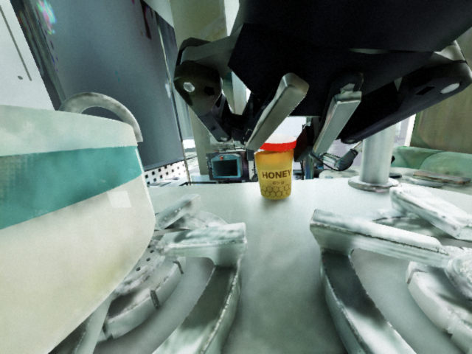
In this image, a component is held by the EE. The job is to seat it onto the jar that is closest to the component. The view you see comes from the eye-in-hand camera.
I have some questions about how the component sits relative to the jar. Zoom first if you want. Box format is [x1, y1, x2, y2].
[220, 100, 320, 200]
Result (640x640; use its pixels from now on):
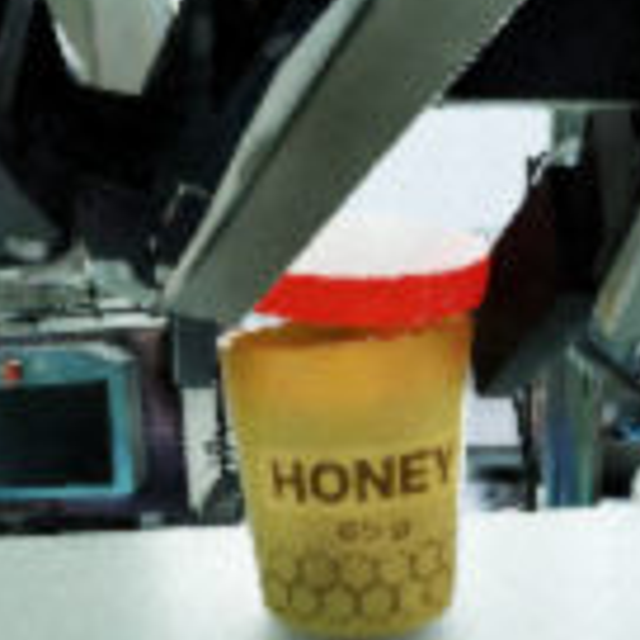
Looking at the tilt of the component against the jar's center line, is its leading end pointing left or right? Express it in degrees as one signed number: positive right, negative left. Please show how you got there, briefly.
Leading end at (338, 284)
10 mm back along its center line: (343, 227)
If it were straight, that would be at (335, 226)
The difference has a component of 8.4 px right
At about 5.88 px/mm, that's 8.4 / 5.88 = 1.4 mm
Its rear end leans asin(1.4 / 10) = 8° that way, so its leading end points left
Answer: -8
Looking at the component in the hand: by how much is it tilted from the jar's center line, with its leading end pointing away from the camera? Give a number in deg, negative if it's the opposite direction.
11
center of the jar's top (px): (339, 327)
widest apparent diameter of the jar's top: 259 px
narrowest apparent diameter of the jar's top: 30 px
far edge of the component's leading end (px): (340, 250)
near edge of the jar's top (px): (340, 344)
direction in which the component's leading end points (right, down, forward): [0.02, 0.89, 0.46]
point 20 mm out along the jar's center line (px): (334, 212)
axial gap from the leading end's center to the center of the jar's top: 7.7 mm
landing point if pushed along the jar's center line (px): (340, 327)
